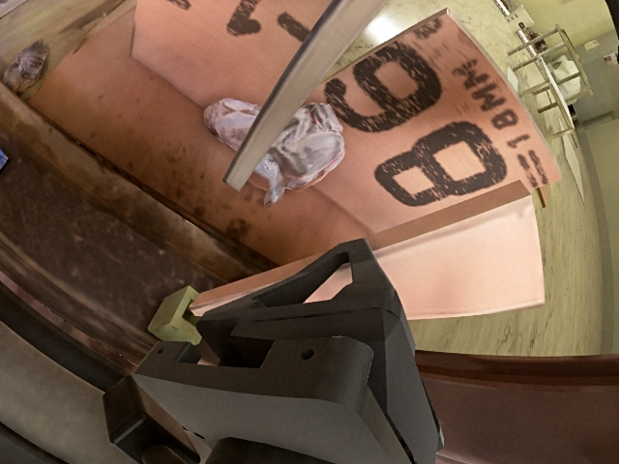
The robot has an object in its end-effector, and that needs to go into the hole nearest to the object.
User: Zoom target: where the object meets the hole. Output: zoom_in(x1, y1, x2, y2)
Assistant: zoom_in(140, 250, 240, 350)
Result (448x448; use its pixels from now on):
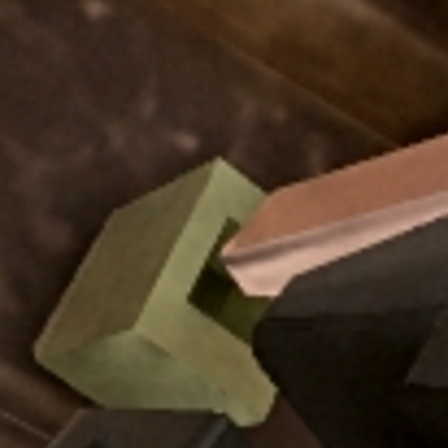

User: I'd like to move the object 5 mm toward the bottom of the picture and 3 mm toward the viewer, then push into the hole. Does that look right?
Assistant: Not yet. Swing the object's tail end 9.5° toward the top of the picture and 4.4° toward the viewer, pivoting on its leading end. Roll it 13.7° anticlockwise, as seen from its tail end. Then make that move, and push it straight in.

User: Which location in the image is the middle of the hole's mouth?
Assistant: (240, 281)

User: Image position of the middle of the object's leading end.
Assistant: (260, 241)

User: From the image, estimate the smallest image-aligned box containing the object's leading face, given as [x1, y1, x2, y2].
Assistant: [216, 190, 301, 295]

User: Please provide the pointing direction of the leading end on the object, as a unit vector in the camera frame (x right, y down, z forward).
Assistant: [-0.85, 0.22, 0.48]

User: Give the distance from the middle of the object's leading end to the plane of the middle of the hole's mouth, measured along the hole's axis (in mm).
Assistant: 5

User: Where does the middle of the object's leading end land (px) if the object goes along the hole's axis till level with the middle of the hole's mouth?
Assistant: (244, 248)

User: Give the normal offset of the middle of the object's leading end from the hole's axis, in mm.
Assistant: 6
